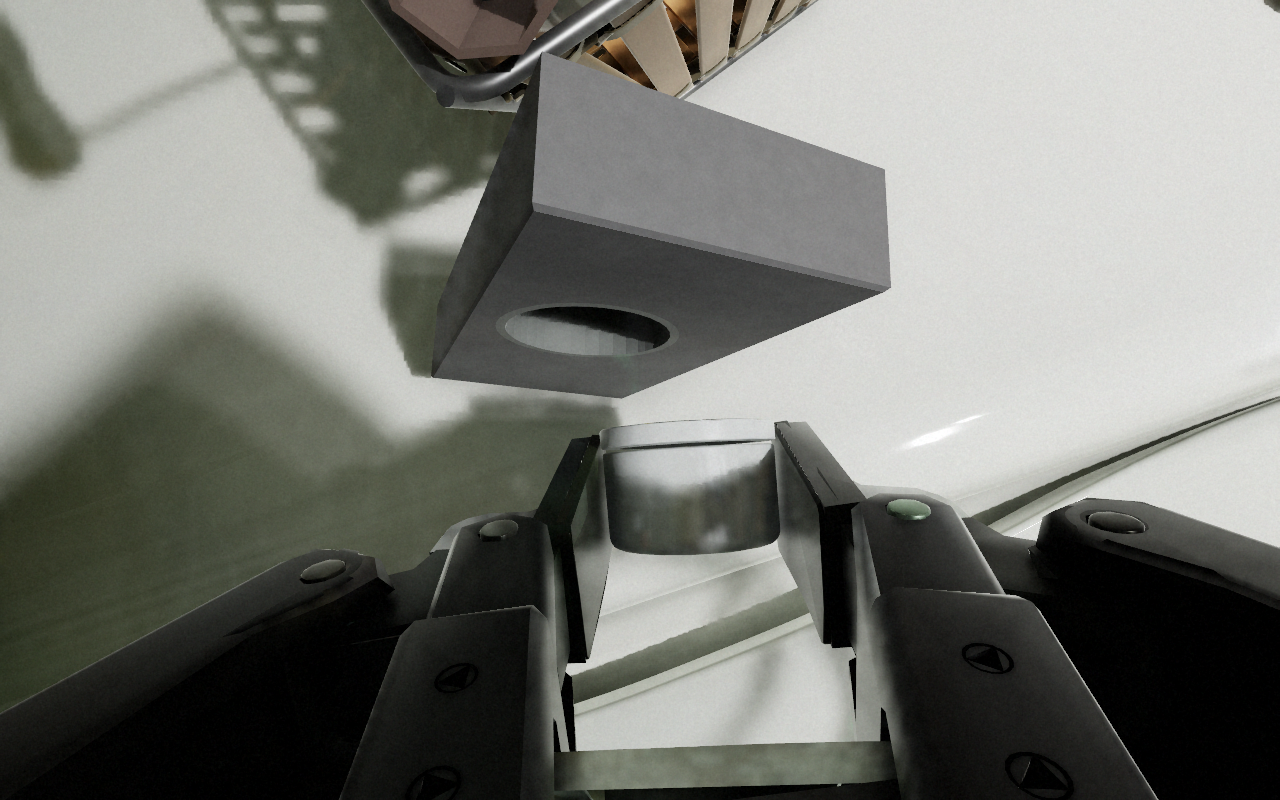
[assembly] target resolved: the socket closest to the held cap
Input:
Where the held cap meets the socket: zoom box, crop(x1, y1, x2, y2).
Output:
crop(250, 70, 980, 800)
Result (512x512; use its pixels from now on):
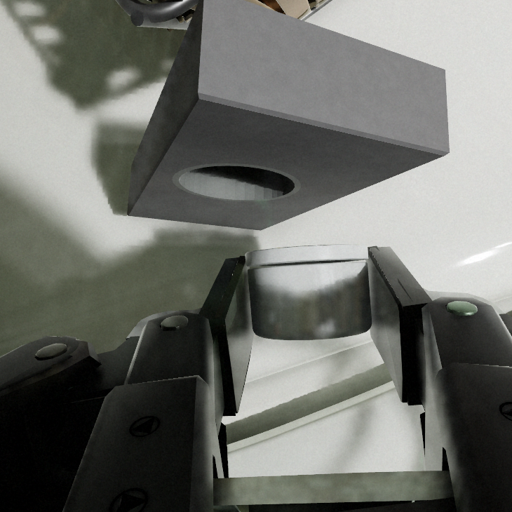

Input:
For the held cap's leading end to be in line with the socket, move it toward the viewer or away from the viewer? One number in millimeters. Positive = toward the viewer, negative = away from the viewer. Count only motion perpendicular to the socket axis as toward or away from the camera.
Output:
-7.8

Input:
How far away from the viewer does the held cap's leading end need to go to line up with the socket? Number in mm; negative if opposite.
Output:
7.8

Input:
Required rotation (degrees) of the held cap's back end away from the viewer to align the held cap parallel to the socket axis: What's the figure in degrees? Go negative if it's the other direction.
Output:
-5

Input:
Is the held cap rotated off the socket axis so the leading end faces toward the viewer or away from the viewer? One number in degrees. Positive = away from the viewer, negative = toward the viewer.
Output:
-5

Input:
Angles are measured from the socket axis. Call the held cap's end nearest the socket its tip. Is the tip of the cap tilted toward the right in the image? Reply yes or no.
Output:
no

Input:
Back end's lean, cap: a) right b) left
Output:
a
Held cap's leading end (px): (305, 249)
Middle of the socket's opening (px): (237, 185)
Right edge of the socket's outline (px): (294, 186)
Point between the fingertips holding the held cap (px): (307, 286)
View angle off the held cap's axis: 87°
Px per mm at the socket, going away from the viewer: 1.1
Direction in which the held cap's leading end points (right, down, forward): [-0.06, -0.99, 0.11]
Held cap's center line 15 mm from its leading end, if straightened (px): (304, 309)
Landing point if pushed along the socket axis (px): (306, 178)
